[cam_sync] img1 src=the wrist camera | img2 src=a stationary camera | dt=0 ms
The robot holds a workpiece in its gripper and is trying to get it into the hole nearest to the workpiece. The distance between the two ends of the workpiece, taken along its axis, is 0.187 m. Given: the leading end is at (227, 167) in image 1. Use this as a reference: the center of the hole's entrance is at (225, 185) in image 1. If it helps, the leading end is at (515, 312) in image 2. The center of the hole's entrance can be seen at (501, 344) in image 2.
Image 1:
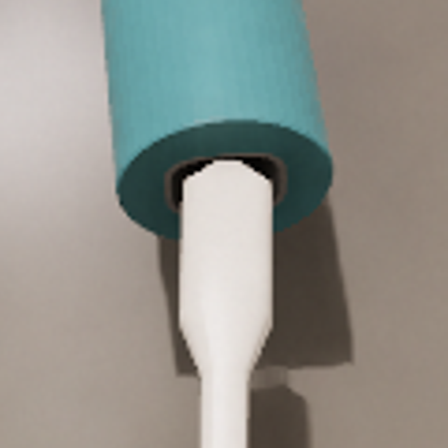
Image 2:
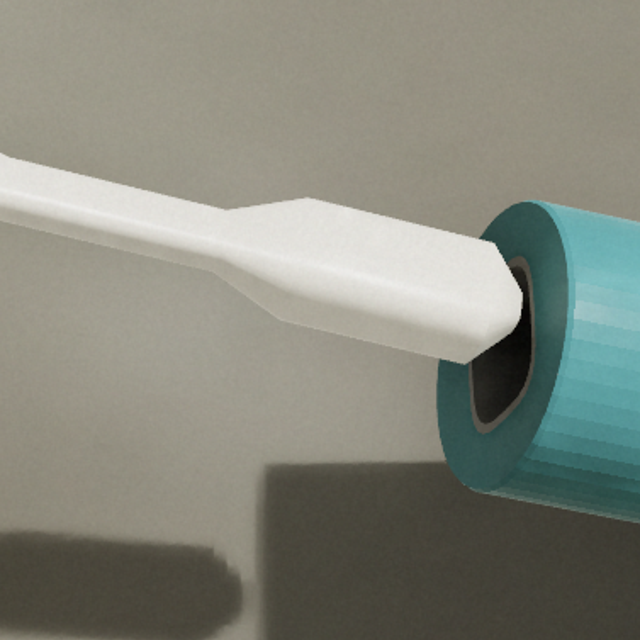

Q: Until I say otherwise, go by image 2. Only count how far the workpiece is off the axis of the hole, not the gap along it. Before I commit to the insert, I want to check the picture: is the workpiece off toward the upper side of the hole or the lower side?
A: It's off toward the upper side in the picture.
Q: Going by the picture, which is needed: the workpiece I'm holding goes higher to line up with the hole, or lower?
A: lower
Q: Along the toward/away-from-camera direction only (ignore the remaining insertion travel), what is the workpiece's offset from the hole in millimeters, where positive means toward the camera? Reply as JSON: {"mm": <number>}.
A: {"mm": 6.1}
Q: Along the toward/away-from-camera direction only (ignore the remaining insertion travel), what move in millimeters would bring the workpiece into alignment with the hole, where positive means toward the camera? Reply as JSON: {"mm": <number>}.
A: {"mm": -6.1}
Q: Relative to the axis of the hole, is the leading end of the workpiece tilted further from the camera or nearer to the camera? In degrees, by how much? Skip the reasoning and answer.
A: Nearer, 9.5°
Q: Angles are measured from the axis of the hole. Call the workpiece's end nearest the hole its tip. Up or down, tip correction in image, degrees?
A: Up 2.0°
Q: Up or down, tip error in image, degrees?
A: Down 2.0°
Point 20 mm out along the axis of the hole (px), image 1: (241, 300)
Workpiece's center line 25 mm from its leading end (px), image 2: (284, 256)
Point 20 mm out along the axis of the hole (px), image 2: (327, 309)
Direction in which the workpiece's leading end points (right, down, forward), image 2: [0.94, 0.23, 0.24]
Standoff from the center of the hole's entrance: 2.0 mm
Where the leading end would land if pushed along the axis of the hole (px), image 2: (532, 315)
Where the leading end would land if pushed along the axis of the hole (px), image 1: (226, 156)
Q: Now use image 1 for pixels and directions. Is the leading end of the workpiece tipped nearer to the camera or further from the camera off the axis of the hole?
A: Nearer
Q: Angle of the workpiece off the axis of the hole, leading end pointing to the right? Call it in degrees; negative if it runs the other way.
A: 7.1
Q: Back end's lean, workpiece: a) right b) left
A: b
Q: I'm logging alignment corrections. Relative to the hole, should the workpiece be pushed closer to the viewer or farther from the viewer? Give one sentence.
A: It should be pushed farther from the viewer.
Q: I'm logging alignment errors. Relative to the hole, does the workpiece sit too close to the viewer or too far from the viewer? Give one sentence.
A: It sits too close to the viewer.
